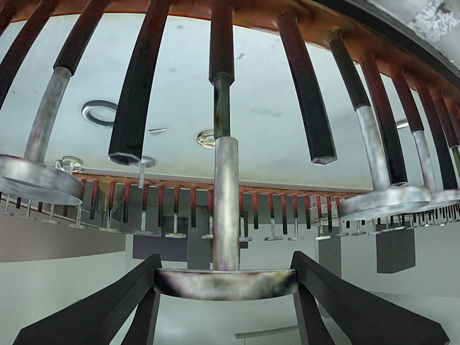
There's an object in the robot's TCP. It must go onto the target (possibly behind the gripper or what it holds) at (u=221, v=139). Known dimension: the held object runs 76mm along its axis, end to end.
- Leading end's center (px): (226, 142)
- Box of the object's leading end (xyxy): [215, 136, 238, 147]
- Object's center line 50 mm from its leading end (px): (226, 236)
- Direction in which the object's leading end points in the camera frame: [0.00, -0.92, 0.38]
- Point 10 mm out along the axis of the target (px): (221, 156)

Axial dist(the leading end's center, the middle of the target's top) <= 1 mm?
Yes
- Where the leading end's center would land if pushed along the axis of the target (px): (226, 140)

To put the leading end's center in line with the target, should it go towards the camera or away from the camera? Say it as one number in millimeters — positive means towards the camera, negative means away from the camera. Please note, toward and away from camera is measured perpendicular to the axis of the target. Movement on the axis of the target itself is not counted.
+1.6

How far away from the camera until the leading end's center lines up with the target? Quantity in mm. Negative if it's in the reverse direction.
-1.6

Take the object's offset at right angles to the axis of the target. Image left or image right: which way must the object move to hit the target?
Image left

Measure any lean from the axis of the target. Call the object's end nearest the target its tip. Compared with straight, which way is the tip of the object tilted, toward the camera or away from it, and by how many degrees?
Away from the camera, 5°

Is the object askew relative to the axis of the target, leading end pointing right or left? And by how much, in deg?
0°
